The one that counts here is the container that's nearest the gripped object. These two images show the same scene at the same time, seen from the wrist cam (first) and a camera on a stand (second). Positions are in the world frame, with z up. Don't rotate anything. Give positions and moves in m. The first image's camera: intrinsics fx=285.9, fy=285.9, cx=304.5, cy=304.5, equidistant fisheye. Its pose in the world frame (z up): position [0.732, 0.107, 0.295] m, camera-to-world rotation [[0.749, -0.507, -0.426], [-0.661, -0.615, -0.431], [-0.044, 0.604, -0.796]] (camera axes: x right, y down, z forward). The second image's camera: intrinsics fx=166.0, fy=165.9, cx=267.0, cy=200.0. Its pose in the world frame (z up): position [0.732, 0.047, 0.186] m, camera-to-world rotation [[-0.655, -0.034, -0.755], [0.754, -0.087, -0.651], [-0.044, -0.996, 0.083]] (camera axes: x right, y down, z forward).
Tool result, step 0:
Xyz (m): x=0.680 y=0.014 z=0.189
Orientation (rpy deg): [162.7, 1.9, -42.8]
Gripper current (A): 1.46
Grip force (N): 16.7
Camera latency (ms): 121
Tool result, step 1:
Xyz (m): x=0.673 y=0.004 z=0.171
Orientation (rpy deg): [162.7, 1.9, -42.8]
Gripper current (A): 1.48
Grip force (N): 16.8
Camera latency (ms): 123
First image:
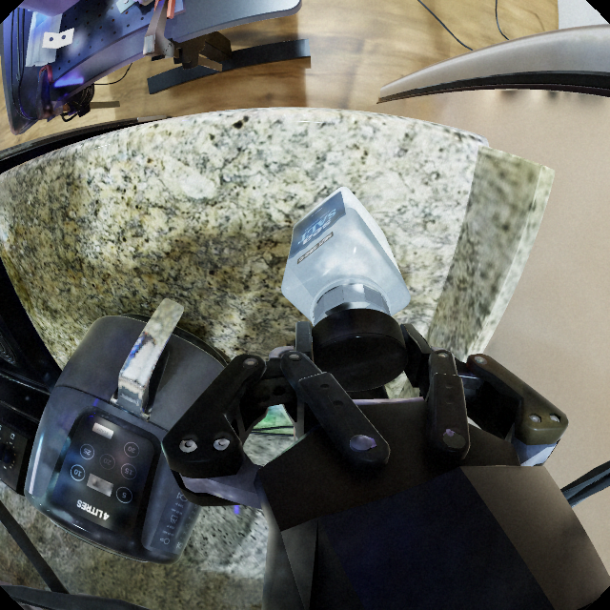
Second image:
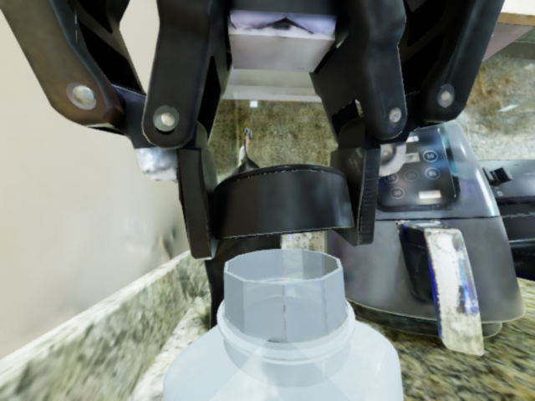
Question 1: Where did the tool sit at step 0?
x=0.680 y=0.014 z=0.189

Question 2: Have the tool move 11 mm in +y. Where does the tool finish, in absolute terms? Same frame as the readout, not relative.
x=0.673 y=0.015 z=0.171

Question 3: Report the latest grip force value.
16.8 N
